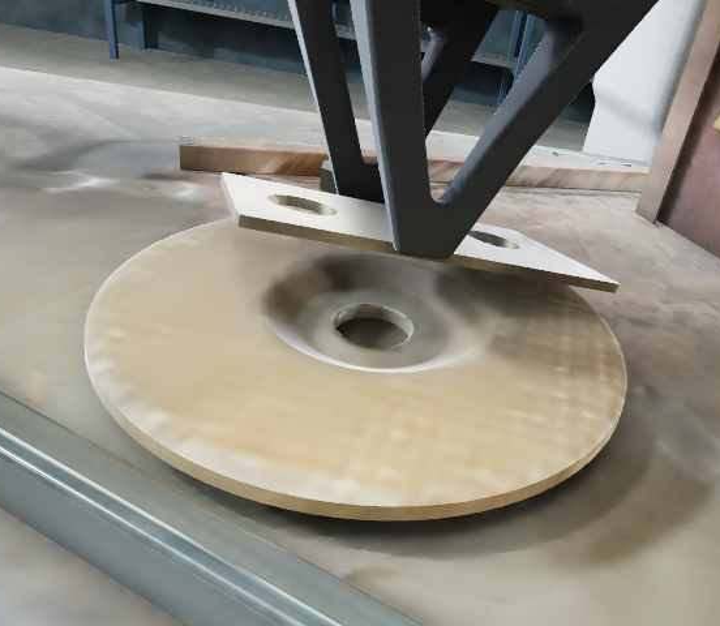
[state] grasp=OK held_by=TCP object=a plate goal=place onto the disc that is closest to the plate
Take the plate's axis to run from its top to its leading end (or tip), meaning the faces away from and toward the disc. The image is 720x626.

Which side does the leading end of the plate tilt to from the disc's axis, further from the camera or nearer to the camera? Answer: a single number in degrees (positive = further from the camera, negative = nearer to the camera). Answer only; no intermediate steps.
-11

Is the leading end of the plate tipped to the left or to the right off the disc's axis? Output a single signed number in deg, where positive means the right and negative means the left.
-5

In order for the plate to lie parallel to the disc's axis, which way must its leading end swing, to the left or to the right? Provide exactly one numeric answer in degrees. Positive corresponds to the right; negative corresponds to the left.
5

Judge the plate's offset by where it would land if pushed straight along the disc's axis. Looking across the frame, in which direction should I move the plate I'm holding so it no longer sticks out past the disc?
To the left.

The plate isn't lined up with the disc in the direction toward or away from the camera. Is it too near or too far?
Too far
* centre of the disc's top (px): (377, 303)
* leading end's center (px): (419, 237)
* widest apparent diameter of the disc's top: 540 px
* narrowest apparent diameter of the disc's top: 283 px
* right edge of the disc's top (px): (619, 340)
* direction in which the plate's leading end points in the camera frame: [-0.26, 0.91, 0.31]
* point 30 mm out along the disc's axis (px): (391, 204)
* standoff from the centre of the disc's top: 16 mm
